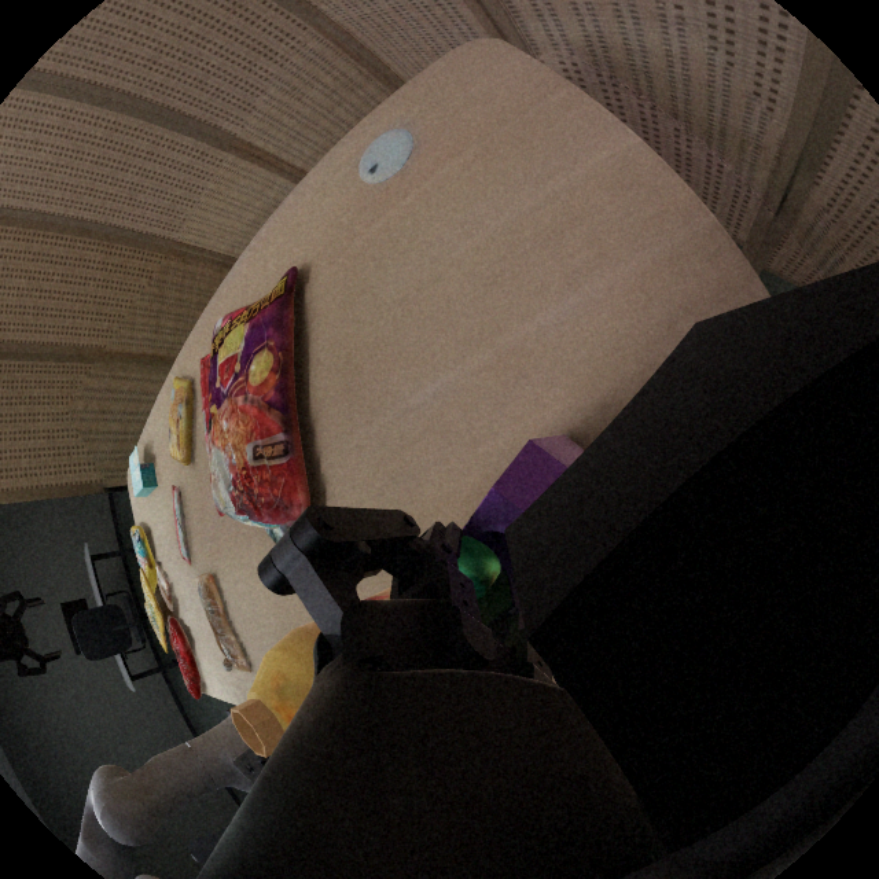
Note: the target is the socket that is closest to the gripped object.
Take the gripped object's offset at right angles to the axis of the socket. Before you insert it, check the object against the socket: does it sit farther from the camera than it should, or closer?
Farther
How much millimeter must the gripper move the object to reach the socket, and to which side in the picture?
13 mm to the right
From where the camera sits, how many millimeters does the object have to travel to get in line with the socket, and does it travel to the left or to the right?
13 mm, to the right
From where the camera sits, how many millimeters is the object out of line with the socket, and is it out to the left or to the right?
13 mm, to the left
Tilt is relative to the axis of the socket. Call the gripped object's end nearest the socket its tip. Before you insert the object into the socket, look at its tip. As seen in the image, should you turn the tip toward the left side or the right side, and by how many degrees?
The right side, 3.4 degrees
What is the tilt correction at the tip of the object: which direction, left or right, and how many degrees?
Right, 3.4°
